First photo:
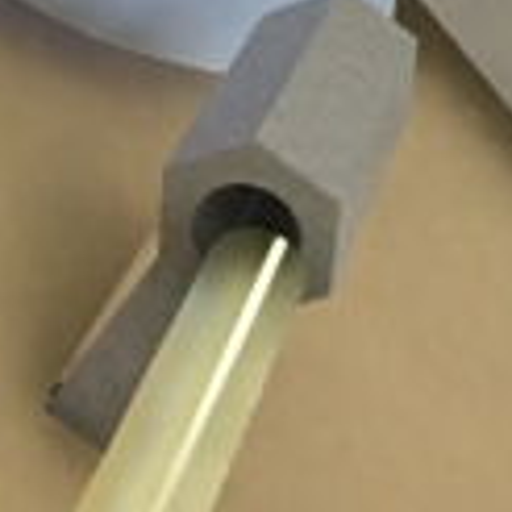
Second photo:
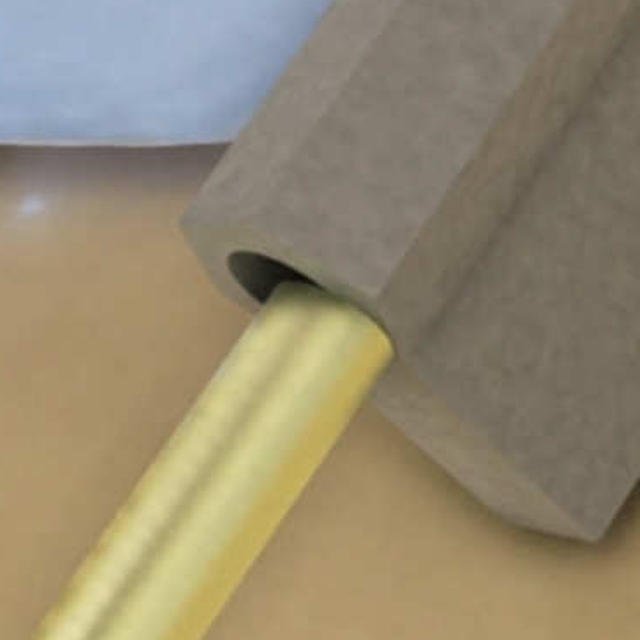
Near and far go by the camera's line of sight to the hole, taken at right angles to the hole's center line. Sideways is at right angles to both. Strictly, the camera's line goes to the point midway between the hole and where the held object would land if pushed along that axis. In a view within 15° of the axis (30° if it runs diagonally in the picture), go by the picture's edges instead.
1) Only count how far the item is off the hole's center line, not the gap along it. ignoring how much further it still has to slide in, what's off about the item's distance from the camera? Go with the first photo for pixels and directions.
it's too far
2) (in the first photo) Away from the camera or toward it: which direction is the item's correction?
Toward the camera.
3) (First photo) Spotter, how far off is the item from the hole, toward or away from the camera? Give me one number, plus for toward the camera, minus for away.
-4.0 mm
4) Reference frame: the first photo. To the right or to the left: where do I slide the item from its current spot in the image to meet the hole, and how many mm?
To the left, 3.3 mm
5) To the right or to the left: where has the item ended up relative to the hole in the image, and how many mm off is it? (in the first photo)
To the right, 3.3 mm
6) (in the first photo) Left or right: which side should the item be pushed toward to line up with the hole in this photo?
left
